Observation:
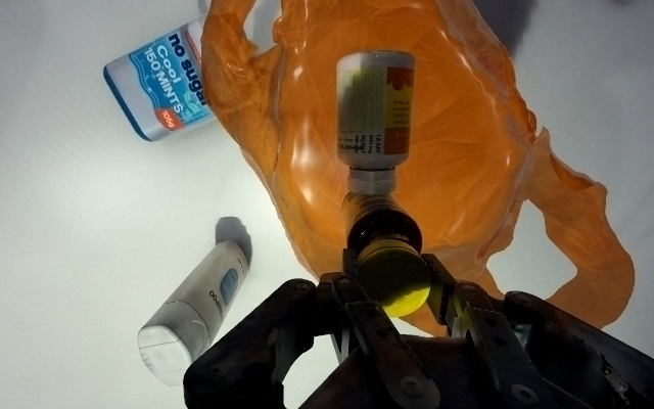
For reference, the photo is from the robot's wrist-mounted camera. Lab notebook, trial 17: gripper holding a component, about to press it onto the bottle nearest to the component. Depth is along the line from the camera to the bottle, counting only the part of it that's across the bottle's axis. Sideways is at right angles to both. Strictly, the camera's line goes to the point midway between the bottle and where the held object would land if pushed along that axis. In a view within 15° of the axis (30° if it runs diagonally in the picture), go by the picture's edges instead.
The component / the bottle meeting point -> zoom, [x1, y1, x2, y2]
[330, 190, 450, 310]
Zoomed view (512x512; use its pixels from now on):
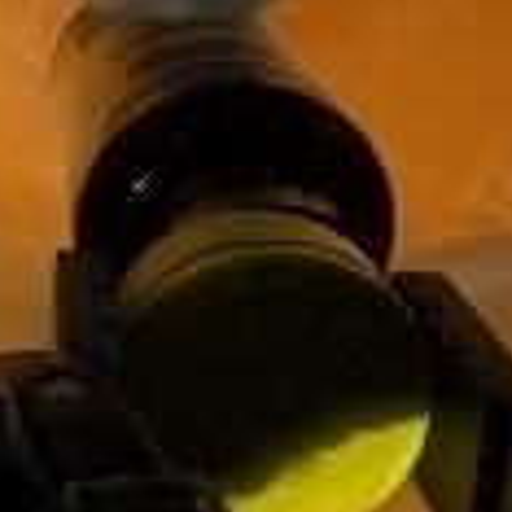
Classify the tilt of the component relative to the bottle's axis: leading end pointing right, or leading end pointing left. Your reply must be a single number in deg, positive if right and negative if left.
0
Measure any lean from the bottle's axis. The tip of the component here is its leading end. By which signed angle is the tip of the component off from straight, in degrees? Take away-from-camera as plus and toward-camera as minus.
+3°
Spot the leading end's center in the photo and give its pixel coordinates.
[248, 350]
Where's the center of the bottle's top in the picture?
[269, 315]
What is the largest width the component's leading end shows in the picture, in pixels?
302 px
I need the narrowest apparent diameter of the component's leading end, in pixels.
268 px
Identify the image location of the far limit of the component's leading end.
[299, 471]
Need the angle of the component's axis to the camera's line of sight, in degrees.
30 deg
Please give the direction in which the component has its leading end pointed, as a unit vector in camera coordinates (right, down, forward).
[0.03, -0.25, 0.97]
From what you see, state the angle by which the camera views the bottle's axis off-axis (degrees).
32 deg
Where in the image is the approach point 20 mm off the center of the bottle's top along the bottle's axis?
[307, 400]
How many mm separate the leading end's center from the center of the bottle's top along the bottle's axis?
3.8 mm
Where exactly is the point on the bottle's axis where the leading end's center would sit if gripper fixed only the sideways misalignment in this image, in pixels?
[276, 329]
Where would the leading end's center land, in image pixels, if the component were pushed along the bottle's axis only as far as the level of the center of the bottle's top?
[243, 334]
